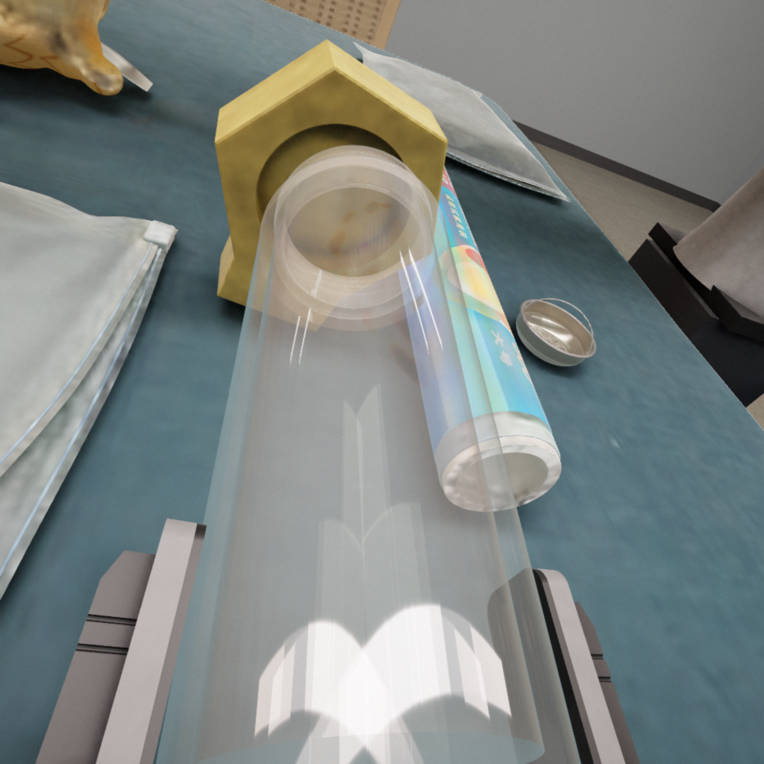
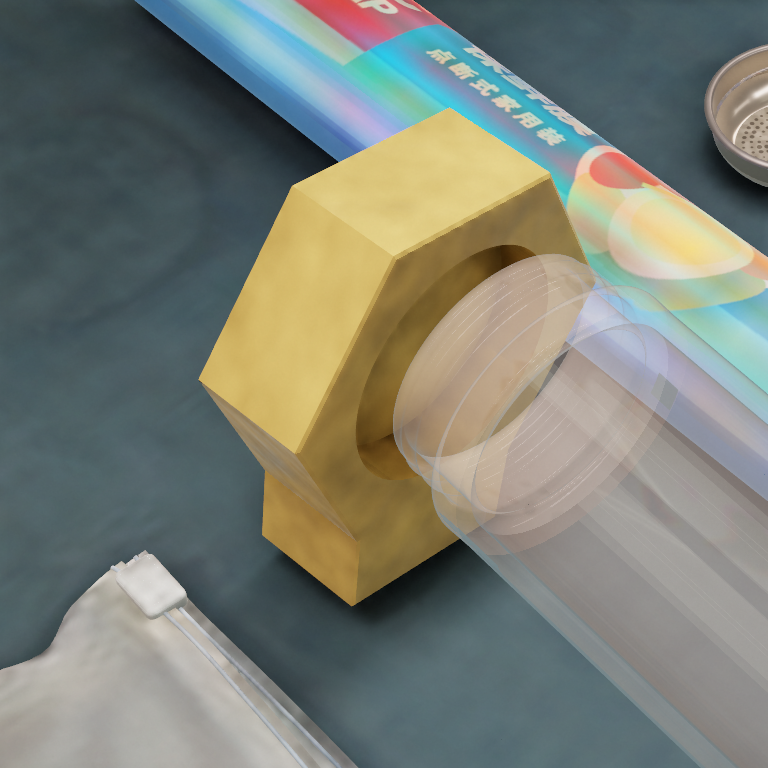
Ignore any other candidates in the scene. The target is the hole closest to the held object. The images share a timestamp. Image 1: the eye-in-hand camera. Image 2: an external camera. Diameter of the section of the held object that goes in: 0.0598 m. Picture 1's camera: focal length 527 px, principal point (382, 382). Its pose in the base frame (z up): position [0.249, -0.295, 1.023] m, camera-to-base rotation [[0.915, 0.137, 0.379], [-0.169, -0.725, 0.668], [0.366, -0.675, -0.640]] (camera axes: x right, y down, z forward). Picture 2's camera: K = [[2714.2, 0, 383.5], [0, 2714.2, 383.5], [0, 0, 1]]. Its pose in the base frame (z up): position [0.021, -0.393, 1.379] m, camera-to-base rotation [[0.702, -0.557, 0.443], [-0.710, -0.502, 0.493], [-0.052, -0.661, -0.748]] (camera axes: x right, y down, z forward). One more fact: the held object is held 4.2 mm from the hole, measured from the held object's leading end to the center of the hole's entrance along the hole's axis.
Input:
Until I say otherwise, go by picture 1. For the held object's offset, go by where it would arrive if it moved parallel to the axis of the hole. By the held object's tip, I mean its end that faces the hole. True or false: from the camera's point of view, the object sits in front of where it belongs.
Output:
False
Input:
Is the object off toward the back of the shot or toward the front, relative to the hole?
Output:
Toward the back
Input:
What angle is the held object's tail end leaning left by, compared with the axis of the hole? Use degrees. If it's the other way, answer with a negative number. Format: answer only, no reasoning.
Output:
6
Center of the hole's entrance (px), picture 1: (335, 205)
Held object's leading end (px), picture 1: (353, 219)
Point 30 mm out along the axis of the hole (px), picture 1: (343, 247)
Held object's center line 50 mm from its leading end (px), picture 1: (356, 299)
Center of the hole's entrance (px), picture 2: (454, 364)
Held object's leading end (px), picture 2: (492, 359)
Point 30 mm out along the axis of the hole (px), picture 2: (553, 434)
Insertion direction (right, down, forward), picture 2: [-0.70, -0.51, 0.50]
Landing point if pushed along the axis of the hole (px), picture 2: (478, 350)
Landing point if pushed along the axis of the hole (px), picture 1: (352, 213)
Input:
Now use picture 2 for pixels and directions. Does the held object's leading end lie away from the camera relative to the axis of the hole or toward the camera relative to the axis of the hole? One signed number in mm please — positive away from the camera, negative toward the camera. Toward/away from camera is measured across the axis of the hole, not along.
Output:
5.4
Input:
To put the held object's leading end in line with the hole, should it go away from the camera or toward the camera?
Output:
Toward
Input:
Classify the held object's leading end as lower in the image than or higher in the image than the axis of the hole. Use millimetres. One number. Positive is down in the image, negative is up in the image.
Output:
-5.6
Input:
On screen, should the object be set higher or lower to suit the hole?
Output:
lower
